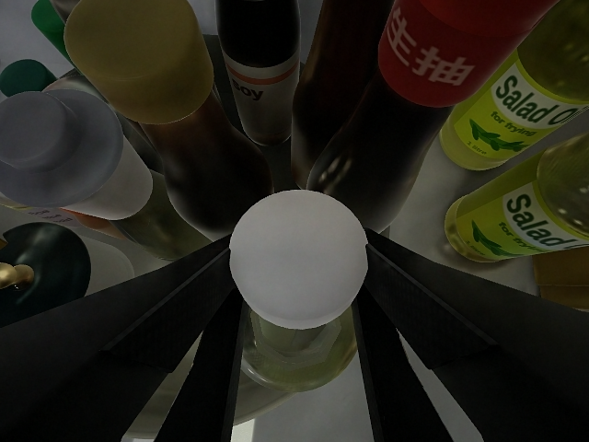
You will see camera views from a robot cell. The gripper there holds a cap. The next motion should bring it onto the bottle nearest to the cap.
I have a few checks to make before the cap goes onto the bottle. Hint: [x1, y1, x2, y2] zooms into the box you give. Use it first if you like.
[200, 122, 520, 442]
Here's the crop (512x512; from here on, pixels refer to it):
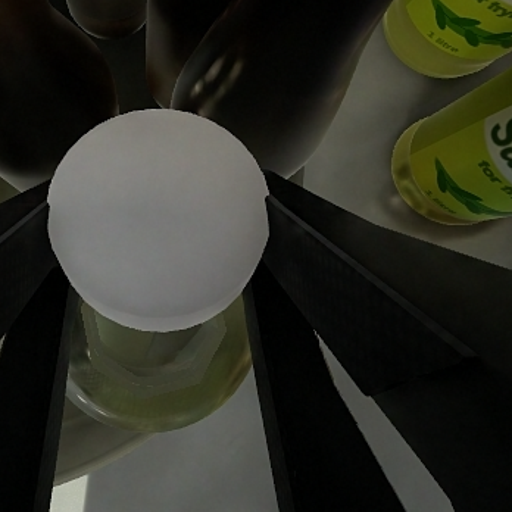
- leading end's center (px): (158, 229)
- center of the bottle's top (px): (153, 319)
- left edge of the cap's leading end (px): (59, 230)
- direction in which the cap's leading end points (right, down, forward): [0.02, 0.52, 0.85]
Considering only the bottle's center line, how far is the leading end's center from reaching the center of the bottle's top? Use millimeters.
Can't tell exactly from nearly end-on: probably 4 to 15 mm. A side view would help.
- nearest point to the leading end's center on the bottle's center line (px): (155, 325)
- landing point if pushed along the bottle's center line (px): (156, 237)
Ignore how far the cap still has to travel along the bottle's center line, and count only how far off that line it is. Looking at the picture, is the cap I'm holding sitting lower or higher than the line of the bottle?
higher
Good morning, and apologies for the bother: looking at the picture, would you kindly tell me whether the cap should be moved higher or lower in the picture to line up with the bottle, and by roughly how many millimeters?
Lower, by 14.3 mm
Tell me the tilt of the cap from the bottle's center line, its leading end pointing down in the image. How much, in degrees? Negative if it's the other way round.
16
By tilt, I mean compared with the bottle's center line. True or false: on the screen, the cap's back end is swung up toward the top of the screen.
True
